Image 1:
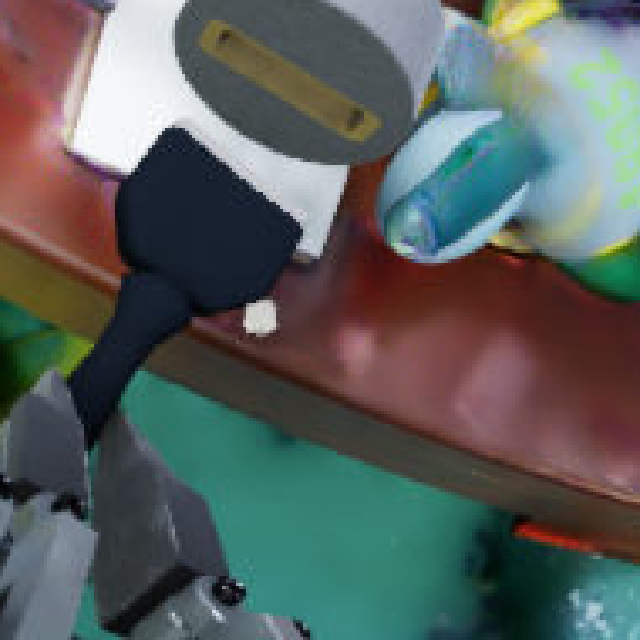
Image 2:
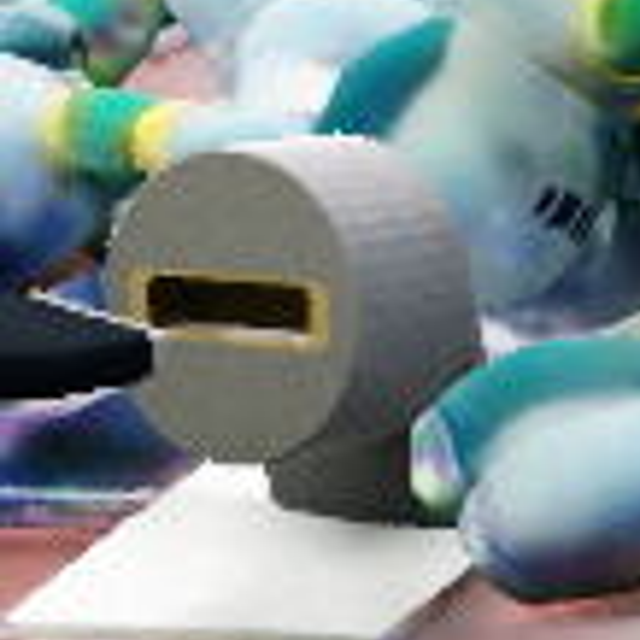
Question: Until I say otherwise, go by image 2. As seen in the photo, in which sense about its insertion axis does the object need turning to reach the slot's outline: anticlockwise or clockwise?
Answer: anticlockwise
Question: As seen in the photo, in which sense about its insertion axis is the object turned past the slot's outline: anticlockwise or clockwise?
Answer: clockwise
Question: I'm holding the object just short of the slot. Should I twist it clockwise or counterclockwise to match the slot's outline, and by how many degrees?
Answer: Counterclockwise, 8 degrees.
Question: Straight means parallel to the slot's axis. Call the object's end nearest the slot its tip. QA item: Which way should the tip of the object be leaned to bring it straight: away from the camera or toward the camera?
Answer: The tip should be leaned 4° away from the camera.
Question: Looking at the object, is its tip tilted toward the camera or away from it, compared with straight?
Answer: toward
